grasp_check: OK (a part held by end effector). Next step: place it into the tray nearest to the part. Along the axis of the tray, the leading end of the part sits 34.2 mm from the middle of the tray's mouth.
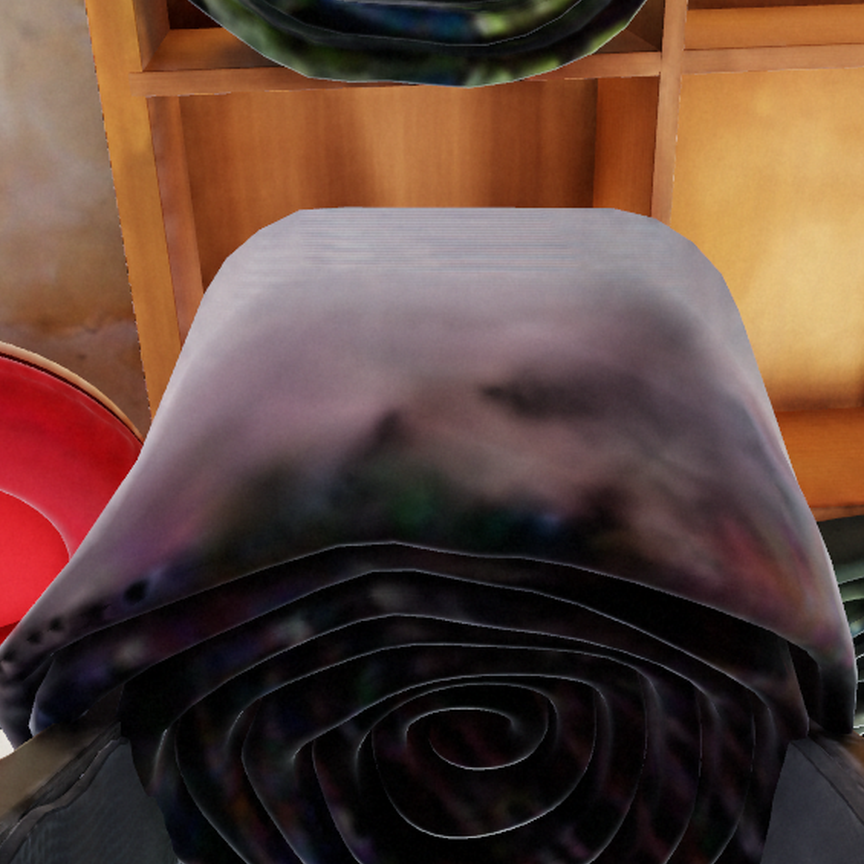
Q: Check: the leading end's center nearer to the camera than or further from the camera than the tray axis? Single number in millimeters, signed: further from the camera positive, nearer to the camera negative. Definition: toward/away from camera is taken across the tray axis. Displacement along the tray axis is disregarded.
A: 8.4
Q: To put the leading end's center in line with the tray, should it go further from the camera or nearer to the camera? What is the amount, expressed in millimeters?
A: nearer, 8.4 mm
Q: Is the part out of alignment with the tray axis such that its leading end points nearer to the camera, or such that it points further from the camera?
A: nearer
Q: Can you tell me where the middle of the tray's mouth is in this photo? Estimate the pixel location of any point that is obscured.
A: (415, 332)
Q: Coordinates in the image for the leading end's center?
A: (462, 457)
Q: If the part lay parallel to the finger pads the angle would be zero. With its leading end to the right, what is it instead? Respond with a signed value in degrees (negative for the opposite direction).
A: 0
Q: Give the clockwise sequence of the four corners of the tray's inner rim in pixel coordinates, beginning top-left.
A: (144, 94), (665, 73), (630, 521), (207, 547)
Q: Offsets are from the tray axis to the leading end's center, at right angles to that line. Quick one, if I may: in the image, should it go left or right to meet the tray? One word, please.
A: left
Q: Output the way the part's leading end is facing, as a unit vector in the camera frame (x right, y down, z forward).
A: [0.04, -0.65, 0.76]
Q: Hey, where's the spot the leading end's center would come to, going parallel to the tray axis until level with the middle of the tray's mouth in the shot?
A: (441, 372)
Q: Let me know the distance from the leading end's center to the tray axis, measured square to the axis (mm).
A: 8.8 mm
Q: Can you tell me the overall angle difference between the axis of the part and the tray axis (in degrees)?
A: 11 deg
